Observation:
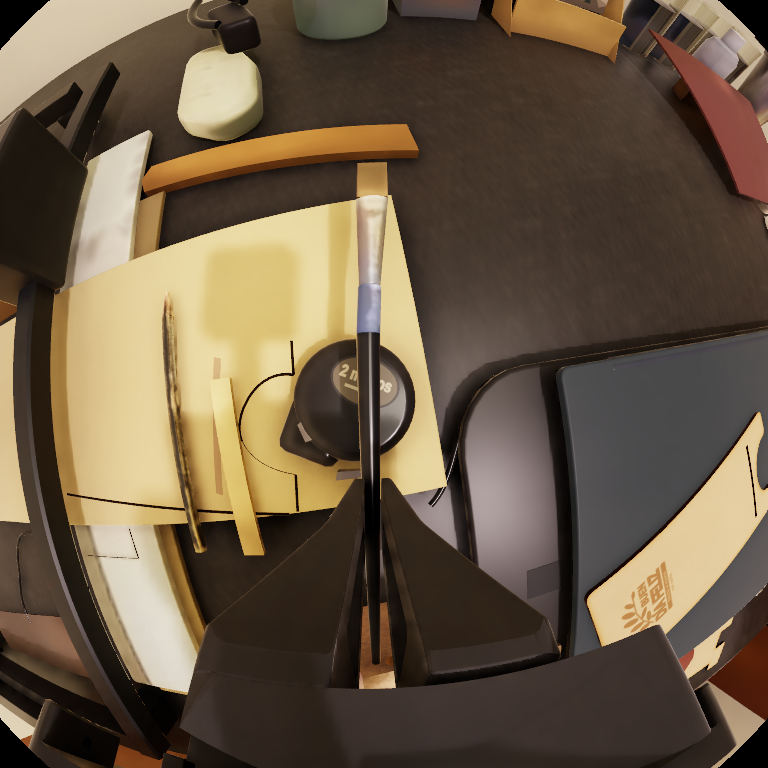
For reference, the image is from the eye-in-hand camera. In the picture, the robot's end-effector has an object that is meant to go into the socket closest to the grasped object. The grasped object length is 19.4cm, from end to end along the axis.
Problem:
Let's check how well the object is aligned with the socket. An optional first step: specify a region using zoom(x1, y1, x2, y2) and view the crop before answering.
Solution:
zoom(330, 580, 430, 680)
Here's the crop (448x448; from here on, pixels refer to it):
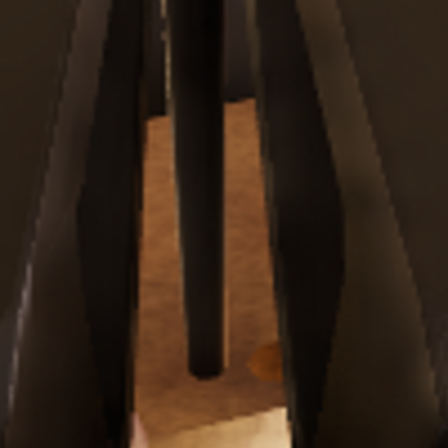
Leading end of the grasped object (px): (206, 367)
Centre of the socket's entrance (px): (282, 361)
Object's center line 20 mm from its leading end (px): (202, 206)
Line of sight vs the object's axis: 46.4°
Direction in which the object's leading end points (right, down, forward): [0.01, 1.00, -0.03]
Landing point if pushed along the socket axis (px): (208, 383)
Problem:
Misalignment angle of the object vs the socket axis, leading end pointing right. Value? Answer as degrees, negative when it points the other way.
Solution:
-4.1
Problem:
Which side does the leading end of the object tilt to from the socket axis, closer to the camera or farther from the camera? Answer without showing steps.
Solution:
Farther
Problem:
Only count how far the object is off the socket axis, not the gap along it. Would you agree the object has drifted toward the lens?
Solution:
Yes
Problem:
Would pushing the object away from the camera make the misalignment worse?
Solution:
No
